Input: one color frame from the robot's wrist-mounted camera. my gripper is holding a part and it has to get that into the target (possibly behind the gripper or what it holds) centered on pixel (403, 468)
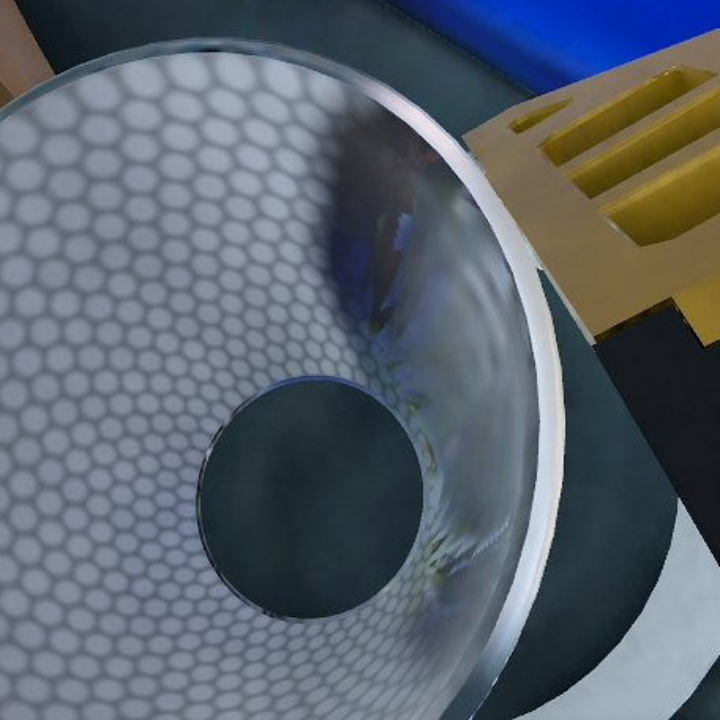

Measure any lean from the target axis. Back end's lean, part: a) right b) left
b

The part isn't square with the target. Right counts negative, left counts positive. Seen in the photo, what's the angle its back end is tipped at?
4°

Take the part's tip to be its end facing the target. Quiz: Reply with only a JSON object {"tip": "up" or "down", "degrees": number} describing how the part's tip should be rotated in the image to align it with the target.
{"tip": "down", "degrees": 9}

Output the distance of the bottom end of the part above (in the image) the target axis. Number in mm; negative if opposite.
-9

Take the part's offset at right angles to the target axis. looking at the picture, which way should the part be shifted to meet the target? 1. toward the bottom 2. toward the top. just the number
2

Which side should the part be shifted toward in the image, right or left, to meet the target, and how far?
Right, 8 mm

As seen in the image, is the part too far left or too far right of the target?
Too far left

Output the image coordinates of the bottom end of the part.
[307, 496]

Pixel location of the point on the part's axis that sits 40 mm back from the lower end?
[149, 440]

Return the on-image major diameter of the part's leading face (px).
274 px

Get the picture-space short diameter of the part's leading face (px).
252 px

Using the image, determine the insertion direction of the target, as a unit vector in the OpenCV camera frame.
[0.38, 0.39, 0.84]

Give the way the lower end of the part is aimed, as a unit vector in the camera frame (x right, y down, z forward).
[0.43, 0.24, 0.87]

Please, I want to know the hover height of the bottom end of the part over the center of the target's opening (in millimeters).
20 mm

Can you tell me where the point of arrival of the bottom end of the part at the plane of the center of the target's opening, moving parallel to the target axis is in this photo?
[352, 537]

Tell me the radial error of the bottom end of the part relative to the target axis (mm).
12 mm
